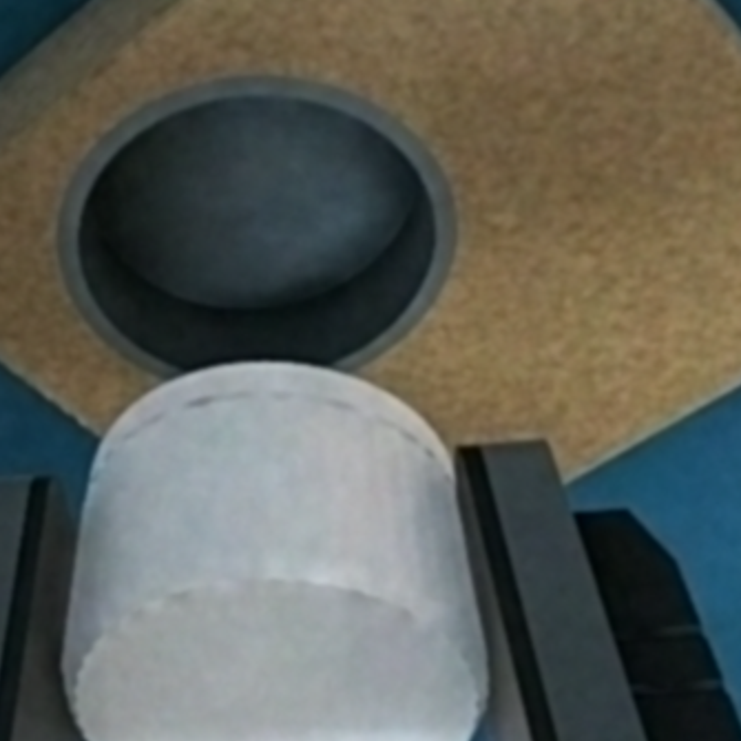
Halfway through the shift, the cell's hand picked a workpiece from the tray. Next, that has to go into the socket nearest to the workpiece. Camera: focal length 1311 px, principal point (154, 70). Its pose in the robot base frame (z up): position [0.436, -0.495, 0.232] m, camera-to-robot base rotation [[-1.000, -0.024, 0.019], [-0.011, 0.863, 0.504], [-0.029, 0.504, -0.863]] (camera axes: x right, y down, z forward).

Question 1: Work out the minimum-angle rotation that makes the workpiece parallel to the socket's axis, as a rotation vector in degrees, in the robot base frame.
[0, -1, 0]
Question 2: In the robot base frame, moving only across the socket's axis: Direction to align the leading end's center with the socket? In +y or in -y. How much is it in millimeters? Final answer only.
-y, 5.1 mm
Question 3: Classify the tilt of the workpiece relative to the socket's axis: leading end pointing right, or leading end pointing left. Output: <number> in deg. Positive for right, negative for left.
1
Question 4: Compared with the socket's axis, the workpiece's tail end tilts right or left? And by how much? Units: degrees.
left, 1 degree
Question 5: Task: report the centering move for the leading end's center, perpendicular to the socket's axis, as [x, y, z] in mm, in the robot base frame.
[0.3, -5.1, 0.0]
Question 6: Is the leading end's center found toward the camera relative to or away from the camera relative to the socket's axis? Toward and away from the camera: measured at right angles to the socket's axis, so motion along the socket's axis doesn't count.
away
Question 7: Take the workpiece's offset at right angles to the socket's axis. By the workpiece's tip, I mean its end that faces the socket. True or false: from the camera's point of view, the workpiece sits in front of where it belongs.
False
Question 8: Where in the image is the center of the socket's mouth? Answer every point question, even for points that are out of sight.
(255, 248)
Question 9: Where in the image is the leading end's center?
(268, 496)
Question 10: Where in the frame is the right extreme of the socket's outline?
(437, 239)
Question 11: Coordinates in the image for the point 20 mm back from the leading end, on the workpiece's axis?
(277, 707)
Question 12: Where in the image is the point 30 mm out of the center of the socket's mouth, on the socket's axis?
(268, 466)
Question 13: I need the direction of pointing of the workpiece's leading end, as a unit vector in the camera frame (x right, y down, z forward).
[0.04, -0.51, 0.86]
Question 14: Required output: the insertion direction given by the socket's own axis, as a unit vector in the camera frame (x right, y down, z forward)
[0.03, -0.50, 0.86]
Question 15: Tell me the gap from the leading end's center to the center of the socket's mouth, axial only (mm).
28.7 mm
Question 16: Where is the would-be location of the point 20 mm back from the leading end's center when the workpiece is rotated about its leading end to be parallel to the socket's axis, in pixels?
(280, 706)
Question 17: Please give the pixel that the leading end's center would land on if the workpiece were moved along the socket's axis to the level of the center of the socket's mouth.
(256, 286)
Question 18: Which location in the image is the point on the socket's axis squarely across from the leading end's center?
(268, 455)
